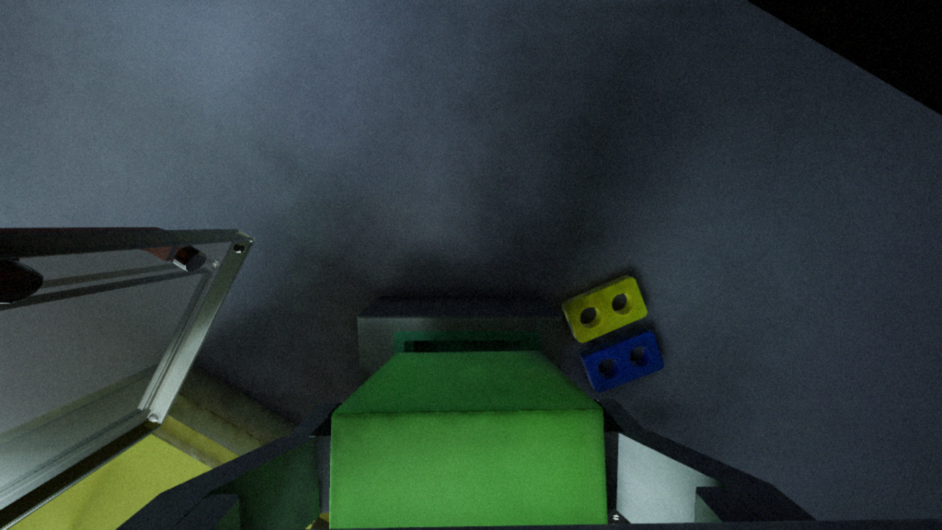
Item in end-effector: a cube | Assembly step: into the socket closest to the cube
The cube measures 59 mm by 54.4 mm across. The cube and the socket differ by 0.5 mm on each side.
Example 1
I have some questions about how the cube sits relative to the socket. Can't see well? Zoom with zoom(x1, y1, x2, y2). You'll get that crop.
zoom(310, 220, 620, 530)
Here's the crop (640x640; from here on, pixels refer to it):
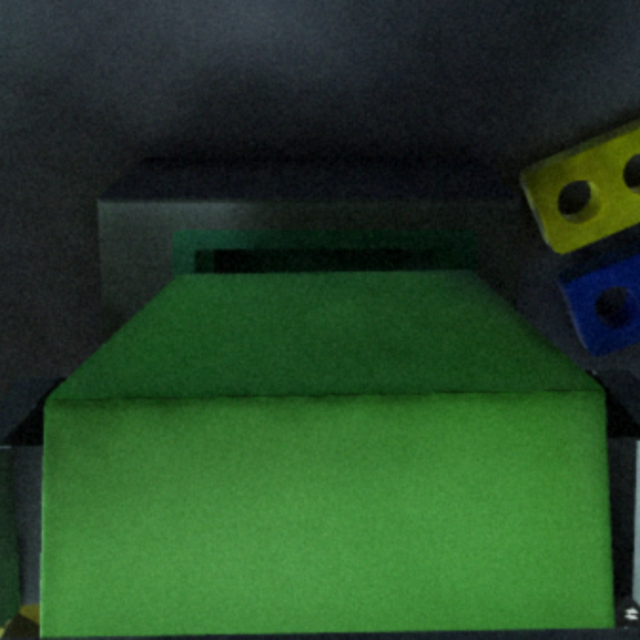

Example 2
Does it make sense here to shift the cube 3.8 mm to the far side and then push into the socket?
Not yet. Tilt the cube's rear end 11.4° to the far side, pivoting on its leading end. Then make that move, and push it straight in.
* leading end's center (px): [326, 412]
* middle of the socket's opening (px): [325, 362]
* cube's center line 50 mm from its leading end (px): [328, 592]
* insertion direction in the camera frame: [-0.02, -0.13, 0.99]
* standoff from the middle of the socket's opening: 24.4 mm
